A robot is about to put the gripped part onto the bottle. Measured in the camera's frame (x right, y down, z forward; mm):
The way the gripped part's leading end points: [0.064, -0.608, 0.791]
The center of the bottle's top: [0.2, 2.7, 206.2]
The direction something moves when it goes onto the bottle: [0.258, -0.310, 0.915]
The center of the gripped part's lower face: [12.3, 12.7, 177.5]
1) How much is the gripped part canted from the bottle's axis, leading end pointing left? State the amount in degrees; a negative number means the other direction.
10.5

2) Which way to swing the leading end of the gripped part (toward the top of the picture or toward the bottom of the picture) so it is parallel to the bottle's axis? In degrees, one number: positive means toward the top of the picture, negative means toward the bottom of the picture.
-18.8

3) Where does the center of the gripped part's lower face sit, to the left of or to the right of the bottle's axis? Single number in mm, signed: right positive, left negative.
20

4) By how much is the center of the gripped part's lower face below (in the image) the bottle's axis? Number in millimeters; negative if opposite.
0
